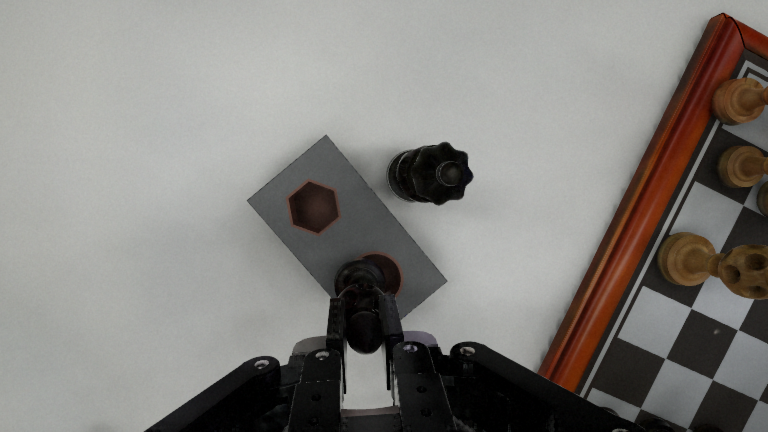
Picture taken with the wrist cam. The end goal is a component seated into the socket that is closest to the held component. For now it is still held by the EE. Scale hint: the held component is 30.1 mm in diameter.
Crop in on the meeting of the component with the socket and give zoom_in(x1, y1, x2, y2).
zoom_in(270, 220, 450, 400)
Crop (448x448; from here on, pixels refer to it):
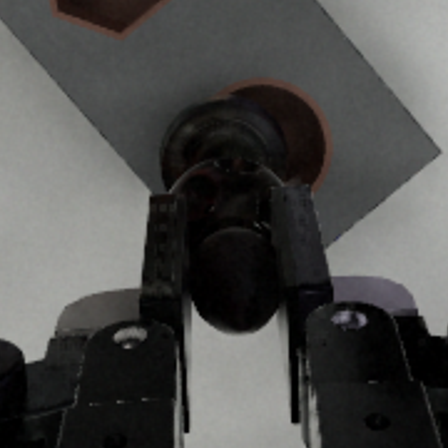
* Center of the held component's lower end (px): [224, 156]
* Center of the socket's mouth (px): [261, 148]
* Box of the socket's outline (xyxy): [196, 84, 325, 211]
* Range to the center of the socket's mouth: 24.8 cm
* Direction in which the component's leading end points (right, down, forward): [-0.07, -0.14, 0.99]

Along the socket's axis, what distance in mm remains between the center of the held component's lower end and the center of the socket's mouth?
Can't tell exactly when looking along the axis: roughly 0 to 14 mm. A look from the side would help.
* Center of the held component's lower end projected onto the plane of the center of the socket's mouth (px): [224, 151]

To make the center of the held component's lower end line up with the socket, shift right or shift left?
Right

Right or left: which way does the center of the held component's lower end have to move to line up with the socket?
Right

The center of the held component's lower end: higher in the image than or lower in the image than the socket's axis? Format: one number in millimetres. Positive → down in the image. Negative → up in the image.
0.6

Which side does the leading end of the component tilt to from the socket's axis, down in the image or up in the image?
Up

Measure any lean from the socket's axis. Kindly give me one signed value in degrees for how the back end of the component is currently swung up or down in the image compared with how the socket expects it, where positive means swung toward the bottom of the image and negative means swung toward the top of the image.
+3°
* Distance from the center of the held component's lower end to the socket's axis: 9.0 mm
